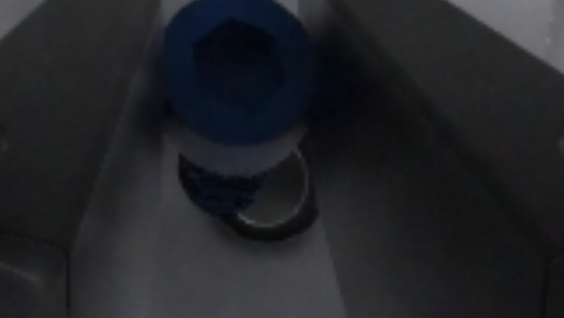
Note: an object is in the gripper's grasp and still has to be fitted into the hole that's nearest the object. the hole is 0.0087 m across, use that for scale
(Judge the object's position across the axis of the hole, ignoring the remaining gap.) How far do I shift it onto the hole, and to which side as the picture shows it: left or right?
4 mm to the right

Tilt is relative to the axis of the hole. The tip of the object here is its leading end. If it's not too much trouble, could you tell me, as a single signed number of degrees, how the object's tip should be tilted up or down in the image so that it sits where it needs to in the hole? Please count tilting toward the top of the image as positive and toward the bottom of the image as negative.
+16.6°

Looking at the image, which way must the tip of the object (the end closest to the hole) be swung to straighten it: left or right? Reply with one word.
right

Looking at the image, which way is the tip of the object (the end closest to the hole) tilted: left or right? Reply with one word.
left

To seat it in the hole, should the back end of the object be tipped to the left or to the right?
left
